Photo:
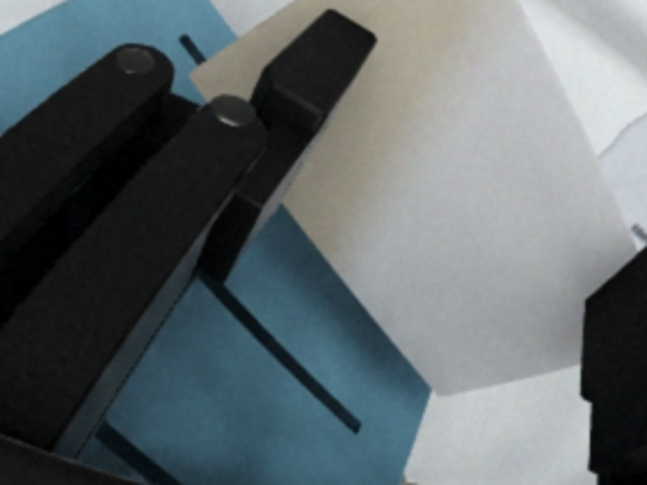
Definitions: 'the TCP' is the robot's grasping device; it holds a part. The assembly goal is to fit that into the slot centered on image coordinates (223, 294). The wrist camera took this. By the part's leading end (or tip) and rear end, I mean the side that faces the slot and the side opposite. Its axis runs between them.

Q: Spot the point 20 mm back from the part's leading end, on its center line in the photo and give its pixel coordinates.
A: (436, 223)
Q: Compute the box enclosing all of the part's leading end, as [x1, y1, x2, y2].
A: [187, 75, 438, 397]
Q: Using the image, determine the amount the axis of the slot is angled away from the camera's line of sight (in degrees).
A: 37
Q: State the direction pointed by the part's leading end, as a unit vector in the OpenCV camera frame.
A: [-0.82, 0.36, 0.46]
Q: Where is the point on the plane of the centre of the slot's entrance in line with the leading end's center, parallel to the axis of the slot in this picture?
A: (274, 280)
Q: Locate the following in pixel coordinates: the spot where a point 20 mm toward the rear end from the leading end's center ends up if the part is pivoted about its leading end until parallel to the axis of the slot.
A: (429, 225)
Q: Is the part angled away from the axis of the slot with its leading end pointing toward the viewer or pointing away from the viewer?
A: Toward
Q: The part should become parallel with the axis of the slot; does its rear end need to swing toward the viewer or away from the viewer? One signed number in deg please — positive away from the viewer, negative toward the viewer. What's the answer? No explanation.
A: -6
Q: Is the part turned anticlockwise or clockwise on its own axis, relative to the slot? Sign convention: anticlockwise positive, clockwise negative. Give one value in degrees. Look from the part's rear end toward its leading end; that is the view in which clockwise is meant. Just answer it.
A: +1
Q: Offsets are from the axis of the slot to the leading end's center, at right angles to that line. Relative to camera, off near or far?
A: Far
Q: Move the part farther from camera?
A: No
